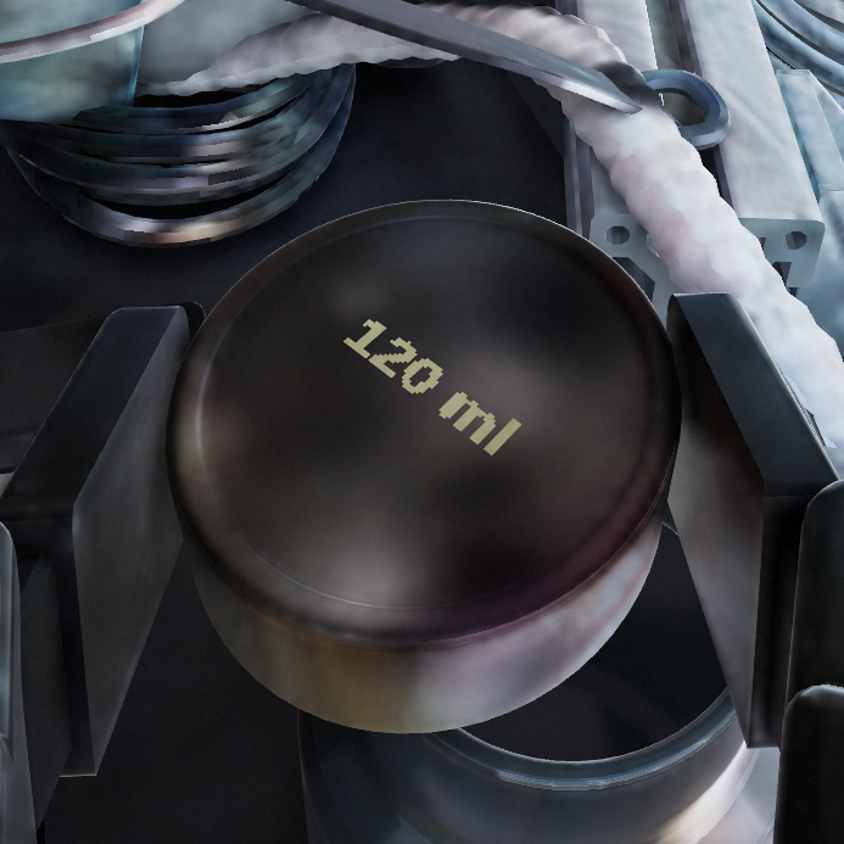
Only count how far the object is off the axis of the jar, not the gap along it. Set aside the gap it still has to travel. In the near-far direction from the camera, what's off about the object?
It's too far from the camera.
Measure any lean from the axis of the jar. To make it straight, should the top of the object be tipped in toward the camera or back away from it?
It should be tipped 5.9 degrees back away from the camera.
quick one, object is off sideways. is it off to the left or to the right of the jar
to the left
